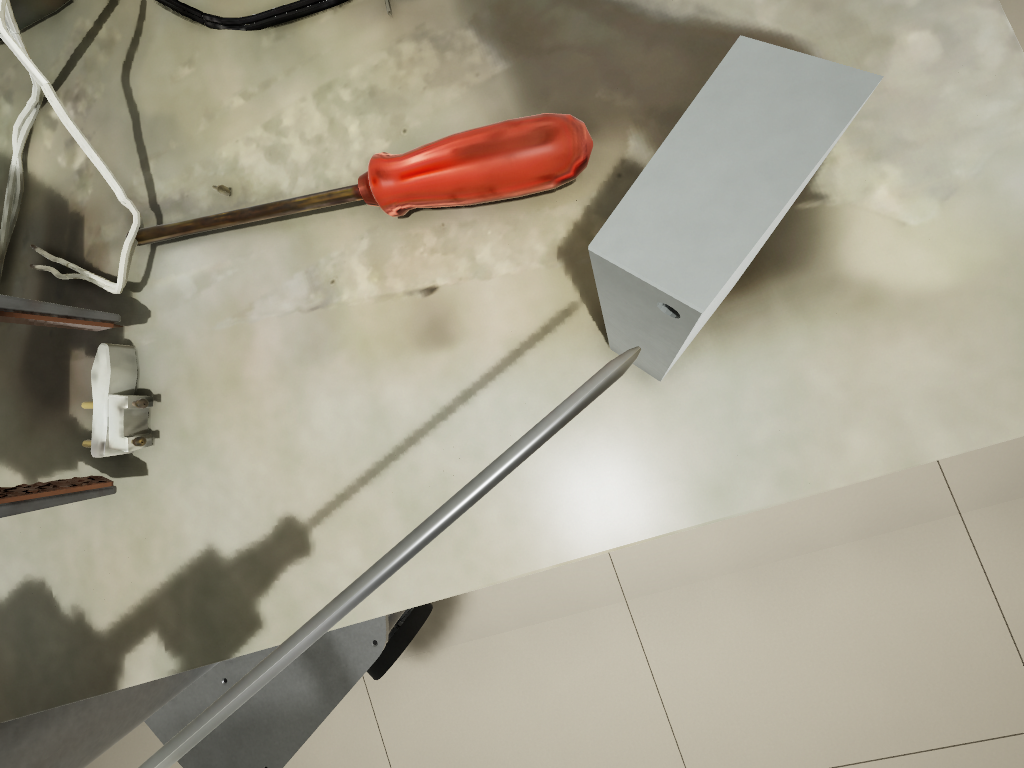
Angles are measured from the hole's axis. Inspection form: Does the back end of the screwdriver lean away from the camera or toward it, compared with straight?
The back end leans 8° toward the camera.
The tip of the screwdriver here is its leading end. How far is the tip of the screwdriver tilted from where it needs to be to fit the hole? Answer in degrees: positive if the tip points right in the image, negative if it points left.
+12°
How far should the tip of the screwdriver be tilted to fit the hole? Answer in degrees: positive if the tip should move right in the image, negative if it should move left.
-12°
